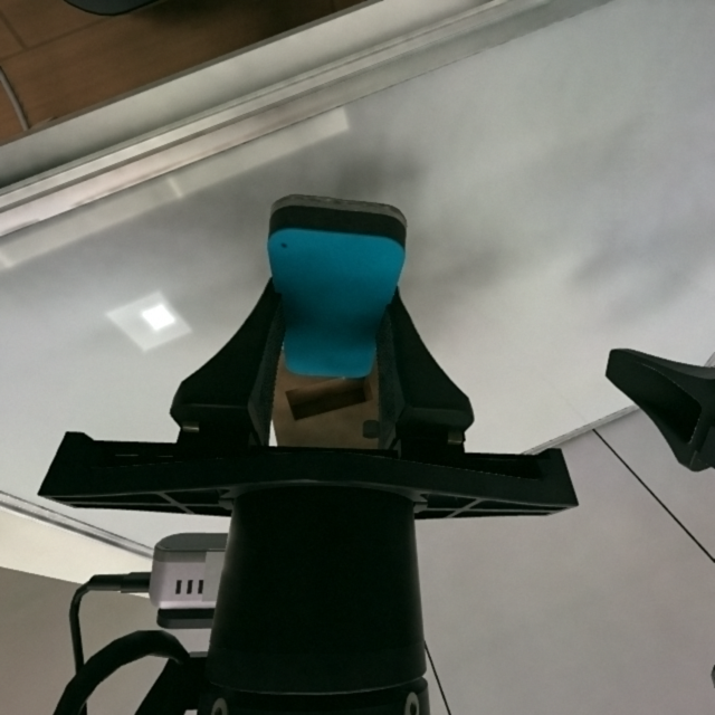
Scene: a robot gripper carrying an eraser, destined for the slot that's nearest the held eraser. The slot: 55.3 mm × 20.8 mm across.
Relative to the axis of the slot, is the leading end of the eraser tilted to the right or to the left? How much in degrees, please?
left, 1.7°

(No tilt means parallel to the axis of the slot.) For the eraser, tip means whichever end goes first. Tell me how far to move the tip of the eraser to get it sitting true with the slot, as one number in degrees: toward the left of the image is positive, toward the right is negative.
-1.7°

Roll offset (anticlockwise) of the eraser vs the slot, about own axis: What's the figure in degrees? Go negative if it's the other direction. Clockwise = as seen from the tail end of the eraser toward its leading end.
-18.5

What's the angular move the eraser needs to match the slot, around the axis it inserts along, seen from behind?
18.5 degrees counterclockwise

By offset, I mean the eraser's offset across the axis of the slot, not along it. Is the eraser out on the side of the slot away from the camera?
Yes

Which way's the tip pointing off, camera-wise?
Toward the camera.
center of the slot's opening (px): (330, 395)
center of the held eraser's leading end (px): (329, 364)
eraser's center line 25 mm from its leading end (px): (330, 343)
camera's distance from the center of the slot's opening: 23.3 cm
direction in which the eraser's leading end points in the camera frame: [-0.10, 0.48, 0.87]
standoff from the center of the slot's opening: 20.9 mm
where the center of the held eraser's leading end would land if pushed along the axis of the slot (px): (328, 378)
